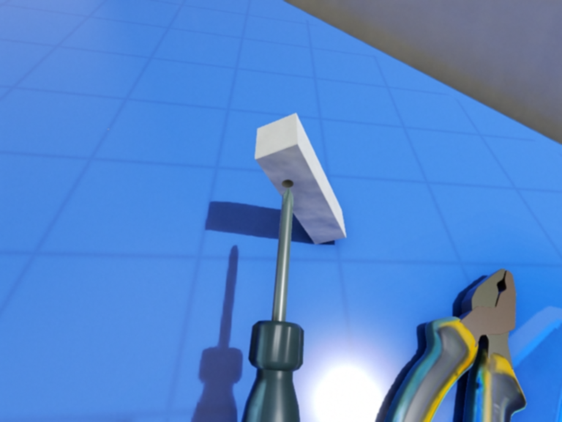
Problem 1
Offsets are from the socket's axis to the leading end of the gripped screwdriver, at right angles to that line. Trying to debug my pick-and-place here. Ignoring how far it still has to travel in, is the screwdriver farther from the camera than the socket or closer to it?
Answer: Closer
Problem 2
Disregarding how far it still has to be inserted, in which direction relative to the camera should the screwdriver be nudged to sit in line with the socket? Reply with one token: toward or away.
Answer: away
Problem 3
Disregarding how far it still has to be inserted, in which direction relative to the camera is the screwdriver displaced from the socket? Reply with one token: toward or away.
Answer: toward
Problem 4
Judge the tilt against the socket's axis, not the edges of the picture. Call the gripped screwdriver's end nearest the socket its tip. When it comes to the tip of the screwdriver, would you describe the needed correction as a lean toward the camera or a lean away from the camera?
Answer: Away
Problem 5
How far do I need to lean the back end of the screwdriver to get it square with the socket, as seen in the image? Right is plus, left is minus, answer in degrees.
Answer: 4°
